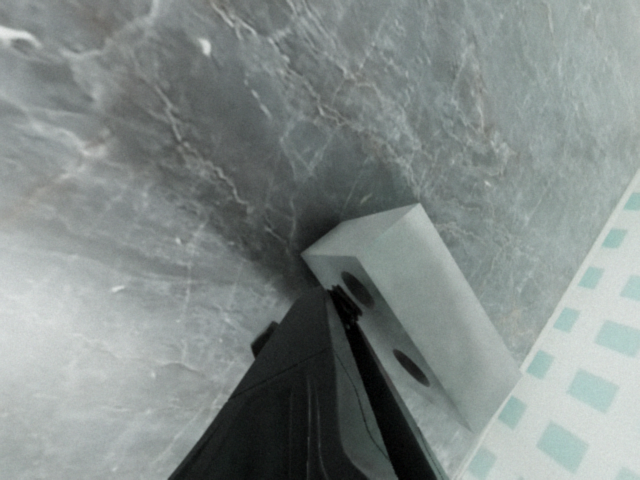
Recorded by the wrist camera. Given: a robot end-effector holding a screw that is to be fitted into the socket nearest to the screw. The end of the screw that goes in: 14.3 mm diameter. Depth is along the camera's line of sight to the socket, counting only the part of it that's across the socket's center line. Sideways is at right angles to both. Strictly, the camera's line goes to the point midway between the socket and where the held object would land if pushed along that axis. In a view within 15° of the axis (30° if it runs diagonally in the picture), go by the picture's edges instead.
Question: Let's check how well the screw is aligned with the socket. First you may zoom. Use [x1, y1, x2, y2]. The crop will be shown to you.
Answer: [310, 250, 410, 350]
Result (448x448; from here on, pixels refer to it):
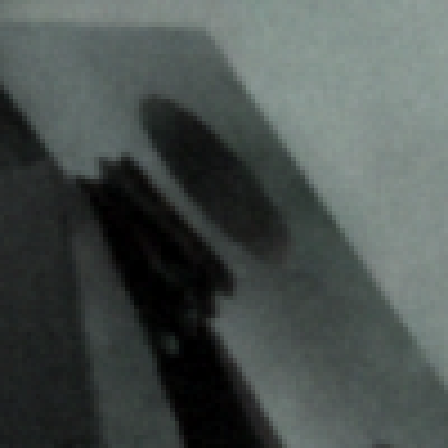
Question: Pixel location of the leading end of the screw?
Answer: (182, 215)
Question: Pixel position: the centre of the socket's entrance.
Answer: (213, 180)
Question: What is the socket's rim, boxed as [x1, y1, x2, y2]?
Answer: [139, 93, 294, 267]
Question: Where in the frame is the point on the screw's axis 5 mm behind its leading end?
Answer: (131, 261)
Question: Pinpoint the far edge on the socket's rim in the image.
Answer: (191, 199)
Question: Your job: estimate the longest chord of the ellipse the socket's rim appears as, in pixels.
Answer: 225 px
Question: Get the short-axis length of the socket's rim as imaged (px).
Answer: 63 px
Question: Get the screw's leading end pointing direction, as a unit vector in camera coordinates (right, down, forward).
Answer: [0.75, -0.66, 0.04]
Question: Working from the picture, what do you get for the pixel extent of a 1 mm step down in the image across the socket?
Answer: 14.2
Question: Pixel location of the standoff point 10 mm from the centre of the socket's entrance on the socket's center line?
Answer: (110, 271)
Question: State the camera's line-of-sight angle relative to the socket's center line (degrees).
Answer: 73 deg
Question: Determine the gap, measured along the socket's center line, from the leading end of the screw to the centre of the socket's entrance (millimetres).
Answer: 2.8 mm
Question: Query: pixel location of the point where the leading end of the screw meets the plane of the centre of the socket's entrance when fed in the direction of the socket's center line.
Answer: (210, 190)
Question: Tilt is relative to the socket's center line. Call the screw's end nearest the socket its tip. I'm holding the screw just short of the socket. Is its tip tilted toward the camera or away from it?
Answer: Toward the camera.
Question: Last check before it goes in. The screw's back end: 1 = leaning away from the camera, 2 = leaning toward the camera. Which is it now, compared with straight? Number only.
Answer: 1
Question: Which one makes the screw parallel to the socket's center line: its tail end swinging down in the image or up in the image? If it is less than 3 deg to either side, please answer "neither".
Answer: neither
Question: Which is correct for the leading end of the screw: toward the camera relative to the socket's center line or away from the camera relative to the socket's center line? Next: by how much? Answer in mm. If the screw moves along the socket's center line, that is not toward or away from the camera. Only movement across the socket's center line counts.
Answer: away, 2.3 mm
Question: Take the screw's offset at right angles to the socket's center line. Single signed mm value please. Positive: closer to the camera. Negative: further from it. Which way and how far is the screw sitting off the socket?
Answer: -2.3
